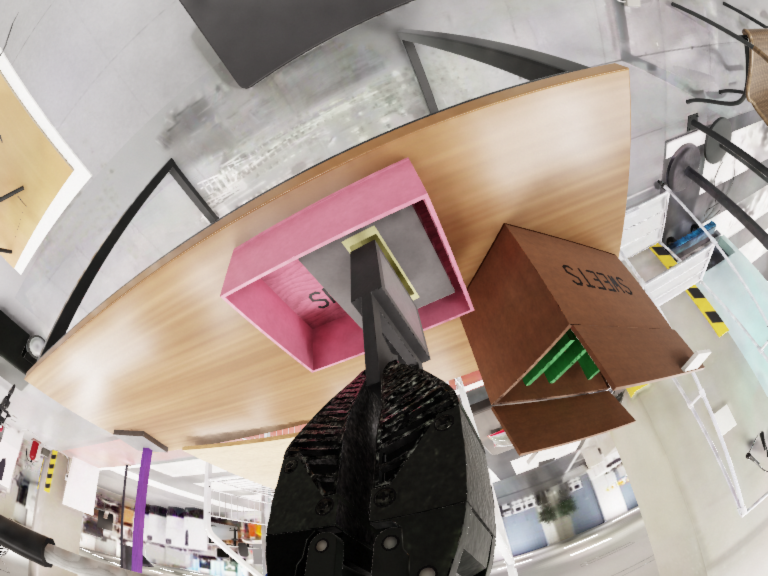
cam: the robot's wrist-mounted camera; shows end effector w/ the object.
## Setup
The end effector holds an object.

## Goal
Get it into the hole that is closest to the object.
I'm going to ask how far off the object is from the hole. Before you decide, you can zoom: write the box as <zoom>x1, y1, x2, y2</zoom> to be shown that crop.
<zoom>280, 150, 560, 430</zoom>
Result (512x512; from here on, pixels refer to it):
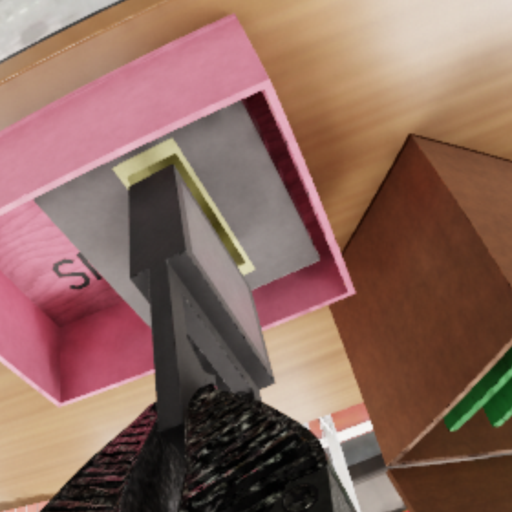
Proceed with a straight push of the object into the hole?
No. Swing the object's back end 9° away from the camera, pivoting on its leading end. Move the object 3.3 mm away from the camera. Then push it straight in.
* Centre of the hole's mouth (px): [190, 223]
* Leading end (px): [193, 240]
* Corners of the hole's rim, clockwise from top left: [125, 177], [175, 152], [246, 263], [203, 281]
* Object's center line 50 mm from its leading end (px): [208, 332]
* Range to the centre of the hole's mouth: 23.9 cm
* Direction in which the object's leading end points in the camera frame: [-0.09, -0.58, 0.81]
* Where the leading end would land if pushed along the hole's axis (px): [188, 217]
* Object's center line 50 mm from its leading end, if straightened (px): [216, 348]
